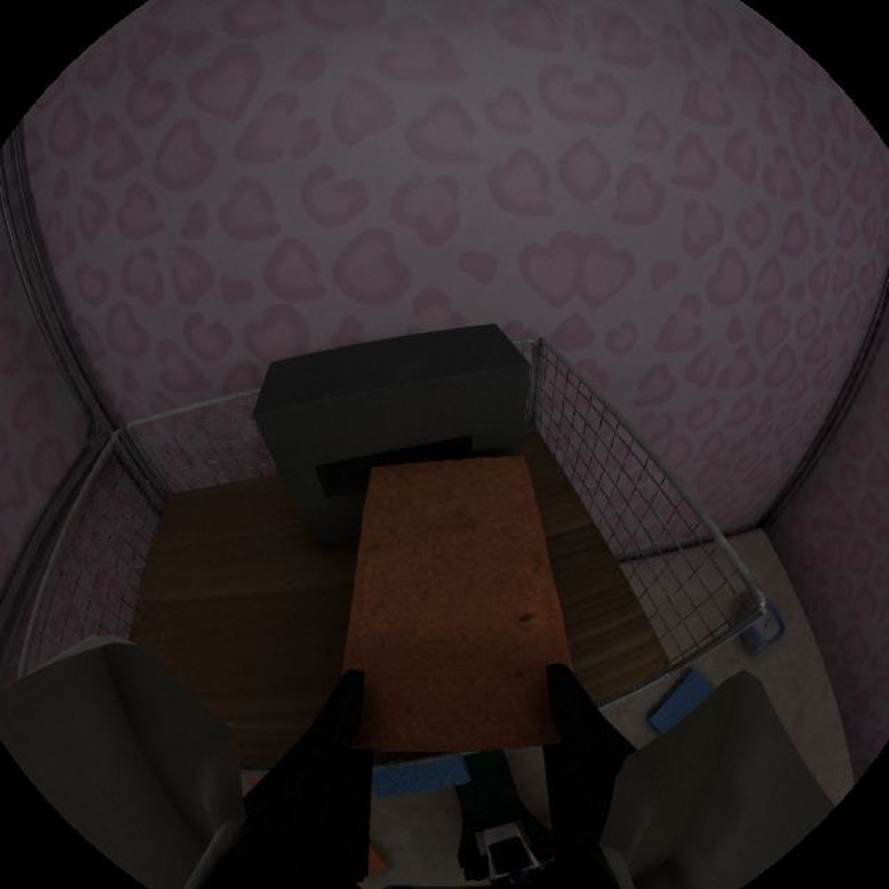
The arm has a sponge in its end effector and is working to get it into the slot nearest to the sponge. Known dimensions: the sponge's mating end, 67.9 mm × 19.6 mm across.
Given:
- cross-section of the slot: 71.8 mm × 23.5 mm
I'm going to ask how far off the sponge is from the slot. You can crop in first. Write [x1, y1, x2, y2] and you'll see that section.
[210, 340, 650, 780]
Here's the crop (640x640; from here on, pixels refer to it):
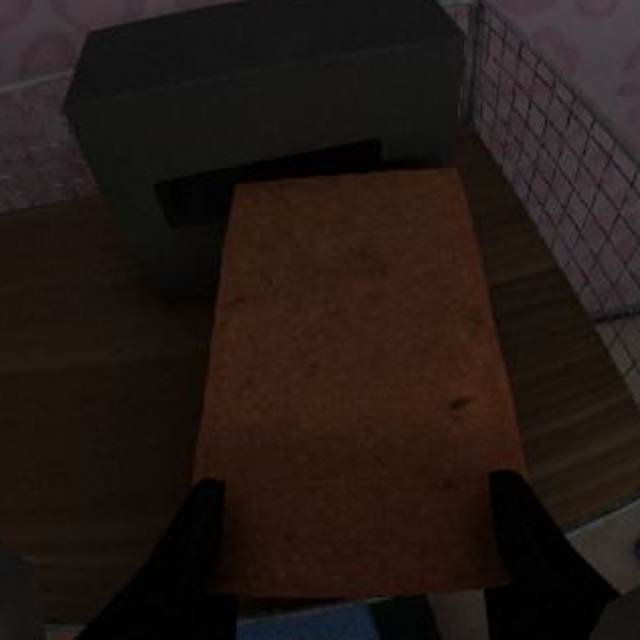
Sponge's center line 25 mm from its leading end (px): (348,255)
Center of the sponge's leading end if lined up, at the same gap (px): (273,204)
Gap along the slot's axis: 7.5 mm

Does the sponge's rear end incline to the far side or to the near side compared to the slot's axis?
Near side

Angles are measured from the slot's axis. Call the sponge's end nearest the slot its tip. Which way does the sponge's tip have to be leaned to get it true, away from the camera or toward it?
Toward
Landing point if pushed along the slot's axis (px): (341,175)
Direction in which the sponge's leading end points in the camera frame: [-0.02, -0.65, 0.76]

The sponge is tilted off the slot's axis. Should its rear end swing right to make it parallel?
Yes
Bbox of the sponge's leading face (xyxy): [243, 163, 454, 215]
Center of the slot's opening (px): (270,187)
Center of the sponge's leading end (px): (346,192)
